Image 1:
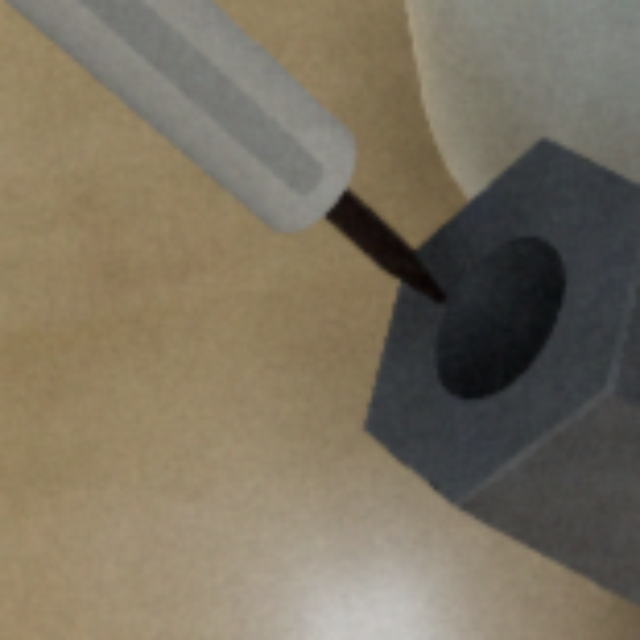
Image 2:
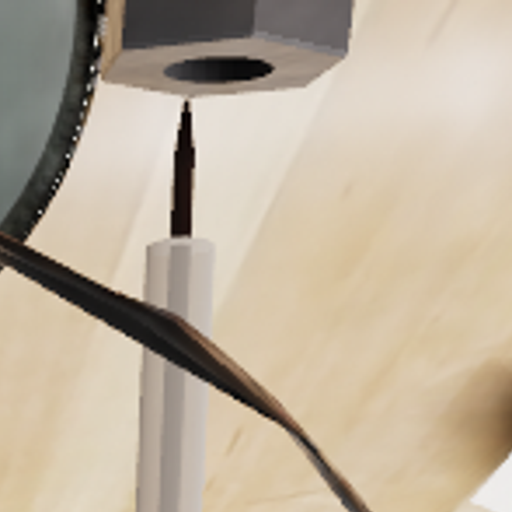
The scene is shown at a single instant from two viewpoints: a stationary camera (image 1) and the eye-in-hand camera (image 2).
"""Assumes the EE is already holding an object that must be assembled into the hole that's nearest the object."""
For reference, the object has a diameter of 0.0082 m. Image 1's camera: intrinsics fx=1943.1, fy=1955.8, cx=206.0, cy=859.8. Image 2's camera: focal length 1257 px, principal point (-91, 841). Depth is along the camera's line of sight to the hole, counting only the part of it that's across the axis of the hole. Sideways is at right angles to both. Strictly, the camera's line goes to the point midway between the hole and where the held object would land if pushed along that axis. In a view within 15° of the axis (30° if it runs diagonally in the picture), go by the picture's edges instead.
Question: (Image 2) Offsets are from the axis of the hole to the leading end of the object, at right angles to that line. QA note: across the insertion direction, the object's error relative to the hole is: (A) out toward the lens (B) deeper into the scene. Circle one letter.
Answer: B
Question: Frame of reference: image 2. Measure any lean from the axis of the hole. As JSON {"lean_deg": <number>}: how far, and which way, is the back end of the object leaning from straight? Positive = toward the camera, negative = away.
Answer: {"lean_deg": 8}
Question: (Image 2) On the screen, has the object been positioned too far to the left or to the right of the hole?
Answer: It has been positioned too far to the left.
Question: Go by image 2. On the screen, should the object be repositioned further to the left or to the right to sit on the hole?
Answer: It should be repositioned further to the right.
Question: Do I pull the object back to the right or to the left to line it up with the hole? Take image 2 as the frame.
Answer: right
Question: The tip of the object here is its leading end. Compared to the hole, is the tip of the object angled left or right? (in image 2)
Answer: Left.
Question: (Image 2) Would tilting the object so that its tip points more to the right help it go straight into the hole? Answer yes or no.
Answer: yes
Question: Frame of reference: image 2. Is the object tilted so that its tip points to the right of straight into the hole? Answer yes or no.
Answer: no
